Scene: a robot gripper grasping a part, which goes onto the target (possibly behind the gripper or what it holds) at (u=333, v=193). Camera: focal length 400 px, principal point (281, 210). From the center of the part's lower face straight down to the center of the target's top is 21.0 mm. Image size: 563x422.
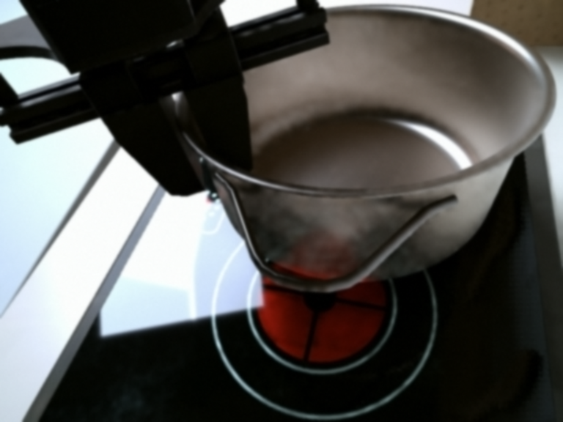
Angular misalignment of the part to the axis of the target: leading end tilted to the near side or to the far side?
near side

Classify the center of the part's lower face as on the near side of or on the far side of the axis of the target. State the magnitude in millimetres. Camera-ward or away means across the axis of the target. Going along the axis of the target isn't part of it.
13 mm to the near side

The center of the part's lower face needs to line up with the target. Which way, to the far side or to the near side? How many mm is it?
13 mm to the far side
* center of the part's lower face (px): (349, 184)
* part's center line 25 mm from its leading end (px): (350, 137)
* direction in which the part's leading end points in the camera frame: [0.11, 0.69, 0.71]
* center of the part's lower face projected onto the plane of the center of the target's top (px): (349, 213)
